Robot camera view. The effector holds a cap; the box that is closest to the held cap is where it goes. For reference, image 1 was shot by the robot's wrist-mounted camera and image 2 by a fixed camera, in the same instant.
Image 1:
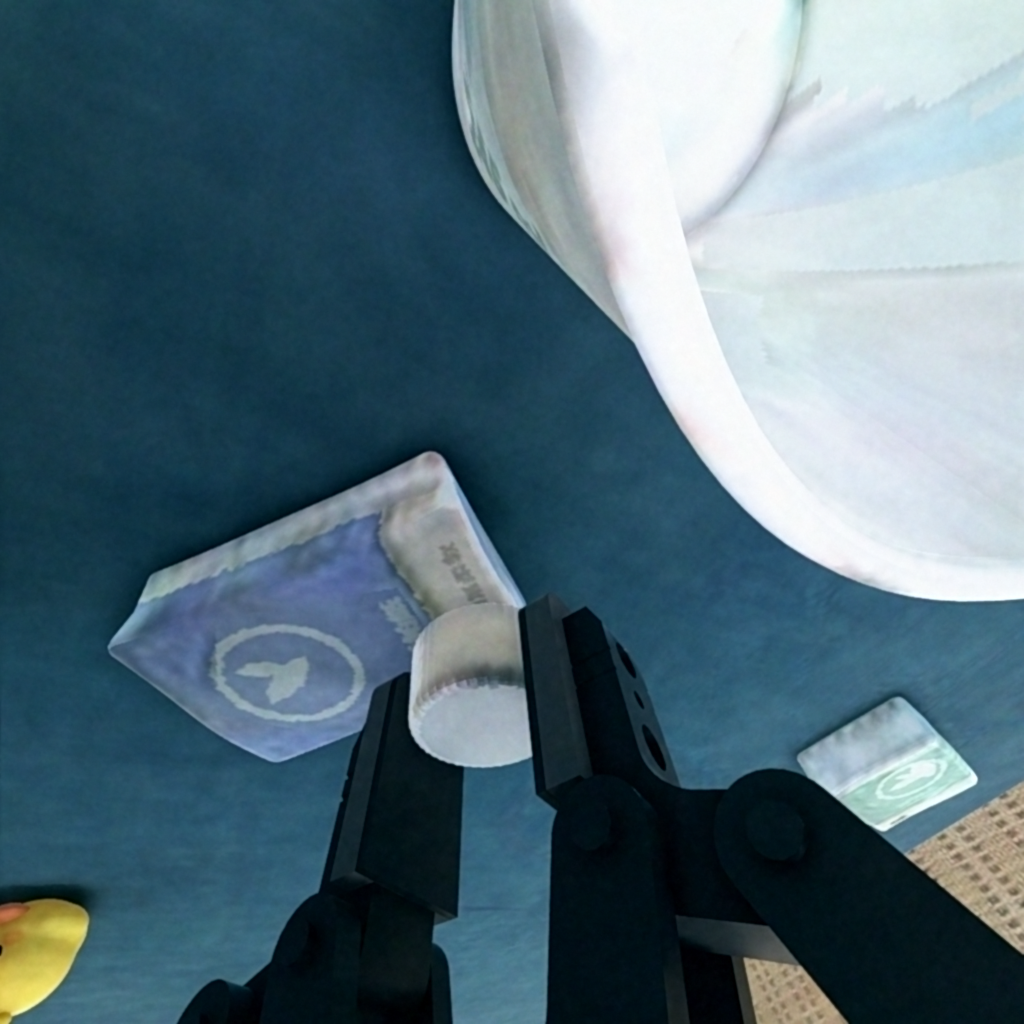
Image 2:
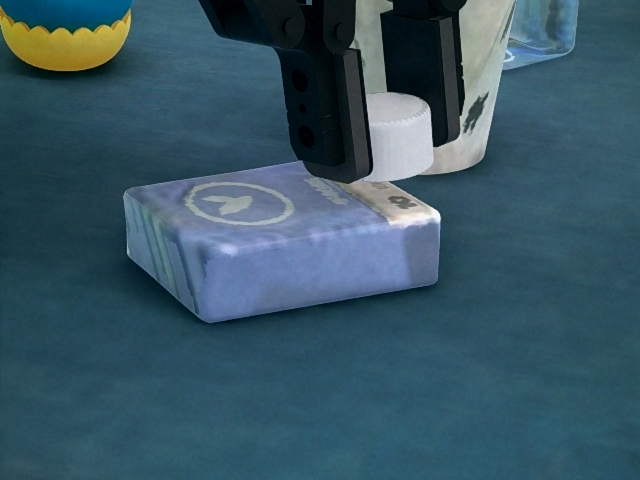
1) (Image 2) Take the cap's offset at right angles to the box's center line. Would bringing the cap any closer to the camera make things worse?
No
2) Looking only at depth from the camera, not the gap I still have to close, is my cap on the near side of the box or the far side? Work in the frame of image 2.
It's on the far side.
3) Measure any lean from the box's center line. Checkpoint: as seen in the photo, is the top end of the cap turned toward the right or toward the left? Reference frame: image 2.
left
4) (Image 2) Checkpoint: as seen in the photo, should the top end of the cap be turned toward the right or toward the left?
right
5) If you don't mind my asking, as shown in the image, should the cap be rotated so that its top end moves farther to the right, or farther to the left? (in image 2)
Its top end should move 6° farther to the right.
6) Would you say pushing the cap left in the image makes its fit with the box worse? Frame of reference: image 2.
No
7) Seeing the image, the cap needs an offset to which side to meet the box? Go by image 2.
The left
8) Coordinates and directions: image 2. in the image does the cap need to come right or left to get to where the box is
left
